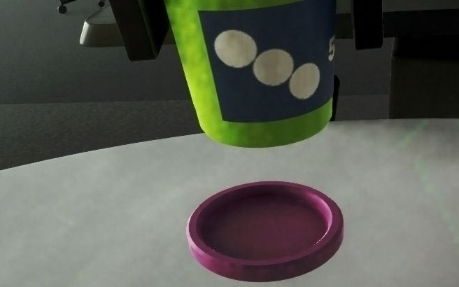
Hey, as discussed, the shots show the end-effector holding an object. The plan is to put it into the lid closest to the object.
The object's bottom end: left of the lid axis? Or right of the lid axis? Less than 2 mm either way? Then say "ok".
right
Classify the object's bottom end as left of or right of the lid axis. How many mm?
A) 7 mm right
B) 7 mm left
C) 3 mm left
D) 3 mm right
D
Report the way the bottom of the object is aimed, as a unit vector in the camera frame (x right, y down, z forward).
[0.10, 0.87, 0.49]
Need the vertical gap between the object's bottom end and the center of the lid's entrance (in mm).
36 mm
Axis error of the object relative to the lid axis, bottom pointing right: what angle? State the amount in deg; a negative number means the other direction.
0
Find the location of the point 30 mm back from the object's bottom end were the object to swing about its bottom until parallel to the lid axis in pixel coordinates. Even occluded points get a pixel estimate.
[257, 16]
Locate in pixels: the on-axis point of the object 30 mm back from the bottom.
[257, 16]
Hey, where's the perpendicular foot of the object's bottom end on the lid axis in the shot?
[254, 117]
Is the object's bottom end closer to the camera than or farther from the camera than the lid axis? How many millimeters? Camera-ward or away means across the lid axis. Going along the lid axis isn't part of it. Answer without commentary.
closer, 3 mm
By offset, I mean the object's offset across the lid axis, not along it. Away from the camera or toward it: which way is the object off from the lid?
toward
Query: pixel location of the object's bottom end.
[265, 120]
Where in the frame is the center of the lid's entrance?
[263, 218]
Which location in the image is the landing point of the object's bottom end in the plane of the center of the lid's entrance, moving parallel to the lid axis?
[274, 222]
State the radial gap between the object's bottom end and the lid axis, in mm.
4 mm
